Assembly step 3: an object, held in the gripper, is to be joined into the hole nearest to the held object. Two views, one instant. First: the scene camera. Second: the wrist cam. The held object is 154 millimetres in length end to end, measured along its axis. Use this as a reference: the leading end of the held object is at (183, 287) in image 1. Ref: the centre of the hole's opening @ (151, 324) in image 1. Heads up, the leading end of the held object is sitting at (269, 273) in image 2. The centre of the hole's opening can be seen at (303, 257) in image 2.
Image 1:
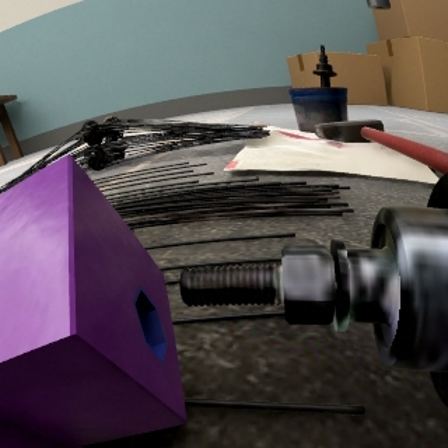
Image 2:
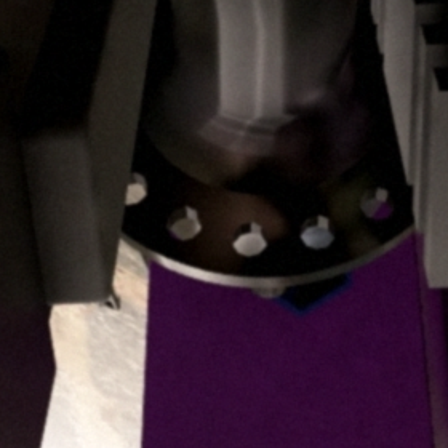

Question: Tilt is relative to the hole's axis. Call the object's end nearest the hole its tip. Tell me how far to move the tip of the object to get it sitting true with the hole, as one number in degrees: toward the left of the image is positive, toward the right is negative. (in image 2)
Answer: -14°
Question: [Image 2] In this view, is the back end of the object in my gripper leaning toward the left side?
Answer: No
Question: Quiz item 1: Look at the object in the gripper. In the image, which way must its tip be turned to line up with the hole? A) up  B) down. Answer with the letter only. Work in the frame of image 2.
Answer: A
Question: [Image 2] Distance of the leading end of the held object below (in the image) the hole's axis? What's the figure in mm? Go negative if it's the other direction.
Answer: 4.5
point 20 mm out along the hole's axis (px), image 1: (245, 294)
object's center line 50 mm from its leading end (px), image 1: (441, 290)
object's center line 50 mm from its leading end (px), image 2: (266, 95)
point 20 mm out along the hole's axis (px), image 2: (268, 217)
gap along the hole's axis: 9.2 mm
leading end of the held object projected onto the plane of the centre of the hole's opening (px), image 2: (285, 289)
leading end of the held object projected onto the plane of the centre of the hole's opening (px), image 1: (140, 302)
